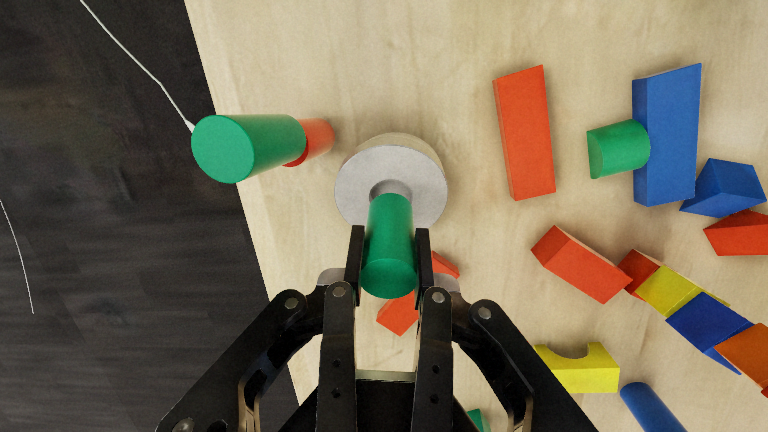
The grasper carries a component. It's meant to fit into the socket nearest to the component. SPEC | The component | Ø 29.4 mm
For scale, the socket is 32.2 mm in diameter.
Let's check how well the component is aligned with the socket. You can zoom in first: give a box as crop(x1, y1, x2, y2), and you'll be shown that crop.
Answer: crop(300, 140, 490, 330)
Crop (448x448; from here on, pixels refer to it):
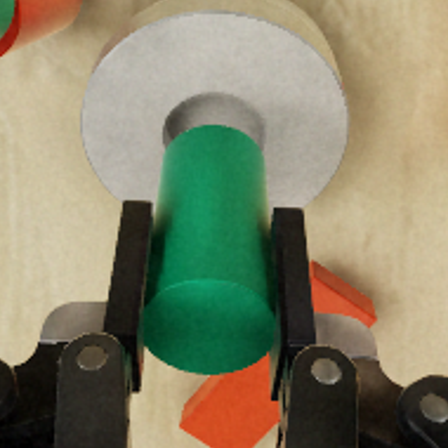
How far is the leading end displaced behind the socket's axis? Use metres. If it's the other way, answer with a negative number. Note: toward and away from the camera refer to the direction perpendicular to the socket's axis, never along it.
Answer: -0.004
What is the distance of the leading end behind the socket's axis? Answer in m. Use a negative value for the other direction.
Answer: -0.004
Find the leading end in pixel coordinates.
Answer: [213, 168]
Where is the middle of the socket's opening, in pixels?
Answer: [214, 137]
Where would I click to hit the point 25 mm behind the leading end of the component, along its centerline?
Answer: [211, 225]
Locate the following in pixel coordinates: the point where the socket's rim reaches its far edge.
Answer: [213, 178]
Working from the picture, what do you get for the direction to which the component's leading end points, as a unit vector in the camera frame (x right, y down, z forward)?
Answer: [0.04, -0.58, 0.81]
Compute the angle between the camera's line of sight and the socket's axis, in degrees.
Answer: 34
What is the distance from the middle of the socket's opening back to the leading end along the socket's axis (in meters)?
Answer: 0.021
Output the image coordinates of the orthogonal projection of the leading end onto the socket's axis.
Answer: [213, 179]
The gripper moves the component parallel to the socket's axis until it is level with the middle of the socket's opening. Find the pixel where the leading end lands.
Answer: [214, 126]
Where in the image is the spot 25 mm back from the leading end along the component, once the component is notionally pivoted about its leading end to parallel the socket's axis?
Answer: [212, 228]
